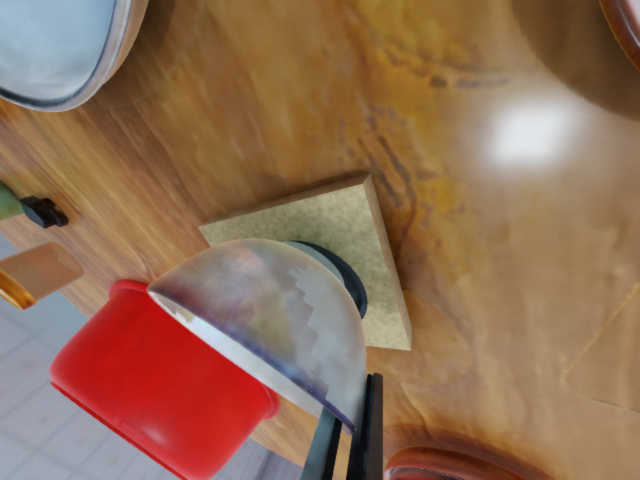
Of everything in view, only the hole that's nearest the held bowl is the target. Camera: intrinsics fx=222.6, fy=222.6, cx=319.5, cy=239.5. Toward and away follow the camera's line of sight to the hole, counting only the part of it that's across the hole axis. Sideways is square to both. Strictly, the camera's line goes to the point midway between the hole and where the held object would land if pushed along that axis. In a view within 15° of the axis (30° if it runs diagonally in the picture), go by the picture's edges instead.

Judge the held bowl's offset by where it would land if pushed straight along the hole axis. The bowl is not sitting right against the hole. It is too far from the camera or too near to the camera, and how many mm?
Too near to the camera, by 26.6 mm.
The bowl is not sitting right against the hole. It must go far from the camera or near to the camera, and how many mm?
Far from the camera, by 26.6 mm.
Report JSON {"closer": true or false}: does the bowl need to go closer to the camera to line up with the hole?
{"closer": false}
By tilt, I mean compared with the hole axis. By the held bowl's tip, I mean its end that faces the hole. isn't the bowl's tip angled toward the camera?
yes
